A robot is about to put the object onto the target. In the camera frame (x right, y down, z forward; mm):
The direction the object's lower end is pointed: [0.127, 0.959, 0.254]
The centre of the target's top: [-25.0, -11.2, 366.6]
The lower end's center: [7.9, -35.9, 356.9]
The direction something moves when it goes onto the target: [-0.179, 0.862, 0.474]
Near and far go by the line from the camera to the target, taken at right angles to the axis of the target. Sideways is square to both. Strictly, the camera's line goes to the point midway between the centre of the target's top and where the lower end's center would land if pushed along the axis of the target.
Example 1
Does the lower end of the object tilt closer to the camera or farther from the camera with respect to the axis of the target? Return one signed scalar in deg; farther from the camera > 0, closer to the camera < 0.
-13.4
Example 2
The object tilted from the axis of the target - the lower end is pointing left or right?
Right
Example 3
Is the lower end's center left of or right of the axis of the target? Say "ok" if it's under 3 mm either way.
Right
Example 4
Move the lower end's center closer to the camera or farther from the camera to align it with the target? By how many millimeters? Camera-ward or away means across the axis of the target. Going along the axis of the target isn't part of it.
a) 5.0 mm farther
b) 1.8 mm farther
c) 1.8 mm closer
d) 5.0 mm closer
d
